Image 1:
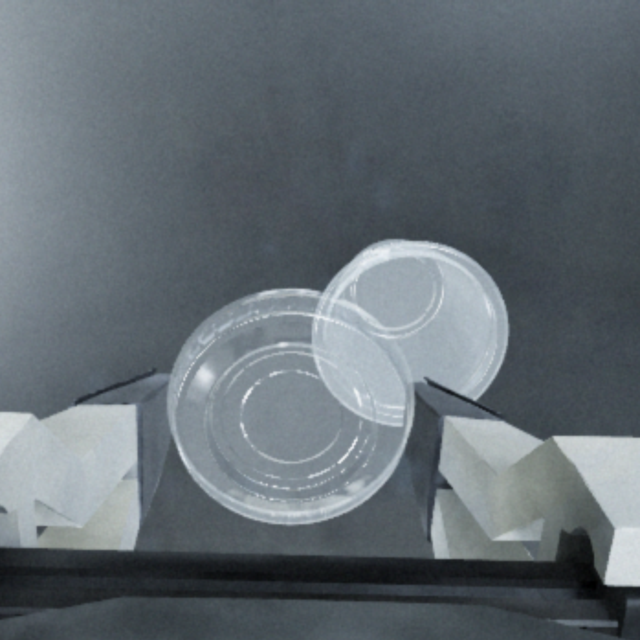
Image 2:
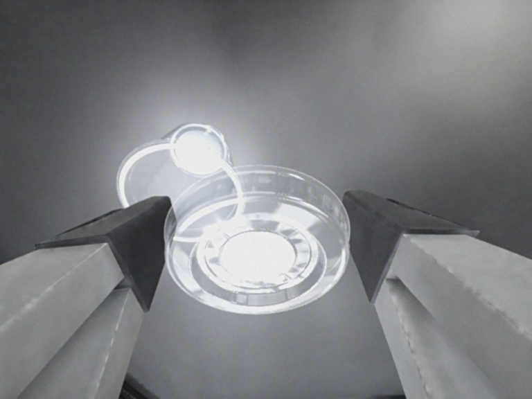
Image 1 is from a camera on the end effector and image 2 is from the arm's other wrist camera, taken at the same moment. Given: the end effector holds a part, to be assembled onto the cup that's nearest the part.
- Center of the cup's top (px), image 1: [410, 339]
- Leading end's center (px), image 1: [291, 406]
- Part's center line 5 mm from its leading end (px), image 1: [291, 418]
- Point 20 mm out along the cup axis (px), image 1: [423, 376]
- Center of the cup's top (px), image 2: [182, 199]
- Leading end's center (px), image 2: [258, 243]
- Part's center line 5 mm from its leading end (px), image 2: [258, 259]
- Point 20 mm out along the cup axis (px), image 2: [168, 242]
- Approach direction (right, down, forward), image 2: [-0.03, -0.61, 0.79]
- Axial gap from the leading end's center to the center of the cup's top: 26.4 mm
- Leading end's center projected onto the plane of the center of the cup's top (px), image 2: [257, 185]
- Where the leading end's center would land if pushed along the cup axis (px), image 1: [292, 354]
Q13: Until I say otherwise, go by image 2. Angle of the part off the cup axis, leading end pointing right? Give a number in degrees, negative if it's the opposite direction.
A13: 0
